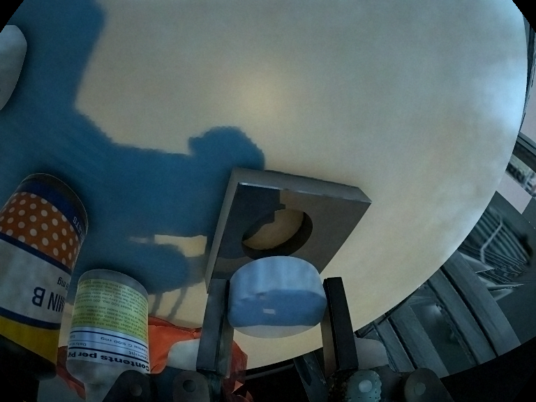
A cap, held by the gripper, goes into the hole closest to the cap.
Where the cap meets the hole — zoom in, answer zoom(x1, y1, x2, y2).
zoom(170, 180, 350, 360)
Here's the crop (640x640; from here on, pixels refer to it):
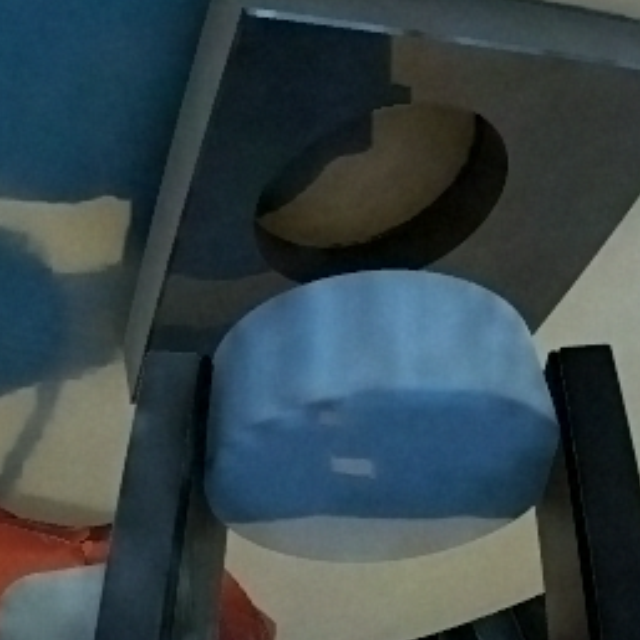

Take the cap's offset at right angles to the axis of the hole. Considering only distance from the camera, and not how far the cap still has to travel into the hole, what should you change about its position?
Move it farther from the camera

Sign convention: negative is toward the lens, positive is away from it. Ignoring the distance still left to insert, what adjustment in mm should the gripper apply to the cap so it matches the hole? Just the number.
6.7

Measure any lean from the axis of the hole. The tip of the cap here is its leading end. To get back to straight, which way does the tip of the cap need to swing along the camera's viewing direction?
Toward the camera

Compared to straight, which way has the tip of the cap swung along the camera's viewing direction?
Away from the camera

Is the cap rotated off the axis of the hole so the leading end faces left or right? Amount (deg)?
right, 9°

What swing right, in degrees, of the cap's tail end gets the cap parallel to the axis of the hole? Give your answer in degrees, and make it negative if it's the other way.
9

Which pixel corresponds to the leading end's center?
(373, 383)

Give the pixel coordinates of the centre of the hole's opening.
(385, 206)

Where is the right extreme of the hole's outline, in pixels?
(507, 156)

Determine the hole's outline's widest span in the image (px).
268 px

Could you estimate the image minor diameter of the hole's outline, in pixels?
166 px

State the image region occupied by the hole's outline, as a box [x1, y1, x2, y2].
[253, 103, 508, 288]

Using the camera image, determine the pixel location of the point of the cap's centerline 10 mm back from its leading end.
(382, 451)

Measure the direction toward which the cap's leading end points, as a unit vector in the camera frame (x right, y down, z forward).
[-0.08, -0.50, 0.86]

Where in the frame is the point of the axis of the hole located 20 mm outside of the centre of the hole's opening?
(432, 310)

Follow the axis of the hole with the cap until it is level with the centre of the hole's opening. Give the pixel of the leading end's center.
(309, 205)

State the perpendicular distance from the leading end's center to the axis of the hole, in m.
0.0124 m
